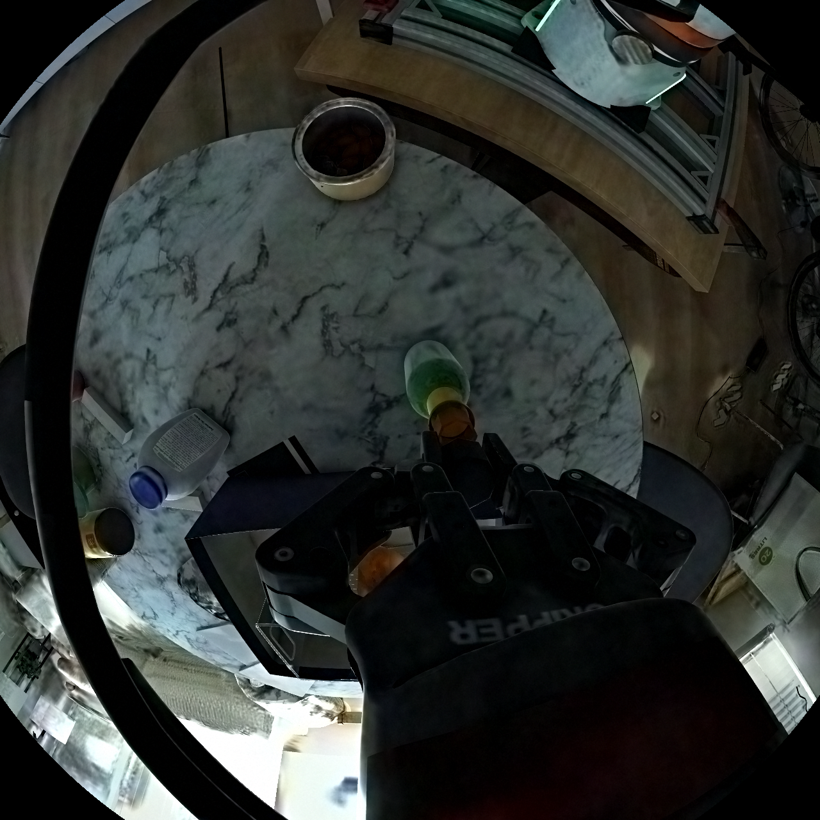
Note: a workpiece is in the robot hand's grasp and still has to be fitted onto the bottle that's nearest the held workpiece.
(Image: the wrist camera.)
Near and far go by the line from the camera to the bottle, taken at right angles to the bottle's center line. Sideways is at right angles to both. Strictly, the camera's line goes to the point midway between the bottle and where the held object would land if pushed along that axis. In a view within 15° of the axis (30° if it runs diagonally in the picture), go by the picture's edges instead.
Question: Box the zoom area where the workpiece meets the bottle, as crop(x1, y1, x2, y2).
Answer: crop(420, 390, 530, 500)
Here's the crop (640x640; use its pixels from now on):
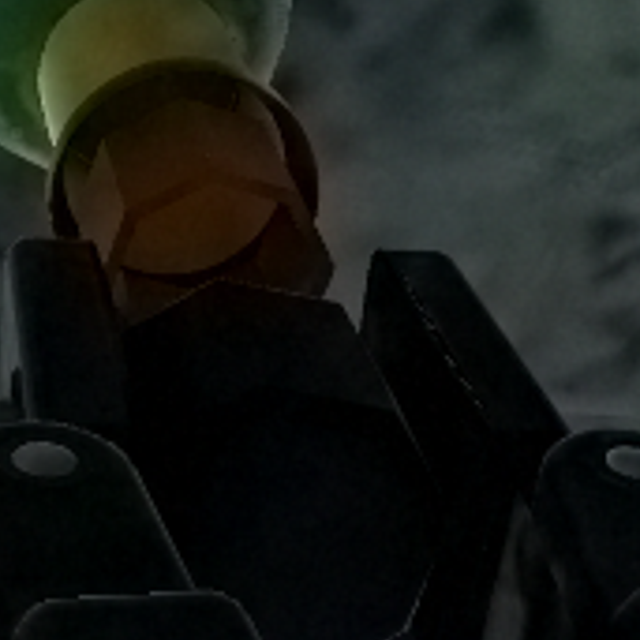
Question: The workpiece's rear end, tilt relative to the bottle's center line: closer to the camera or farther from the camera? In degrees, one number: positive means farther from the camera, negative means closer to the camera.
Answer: -1
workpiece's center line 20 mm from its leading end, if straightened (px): (274, 548)
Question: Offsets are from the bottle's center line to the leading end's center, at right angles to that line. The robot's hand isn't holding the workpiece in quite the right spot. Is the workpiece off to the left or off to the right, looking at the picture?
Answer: It's off to the left.
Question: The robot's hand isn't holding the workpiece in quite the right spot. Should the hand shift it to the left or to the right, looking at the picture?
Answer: It should shift it to the right.
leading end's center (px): (230, 417)
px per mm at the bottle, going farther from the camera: 9.9
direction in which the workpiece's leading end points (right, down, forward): [-0.04, -0.34, 0.94]
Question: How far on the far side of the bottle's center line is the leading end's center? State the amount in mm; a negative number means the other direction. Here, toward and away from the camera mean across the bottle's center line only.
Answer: +3
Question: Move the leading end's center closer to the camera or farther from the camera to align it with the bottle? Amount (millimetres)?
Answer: closer, 3 mm
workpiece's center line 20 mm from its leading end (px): (275, 546)
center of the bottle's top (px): (216, 280)
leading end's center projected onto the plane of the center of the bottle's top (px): (195, 315)
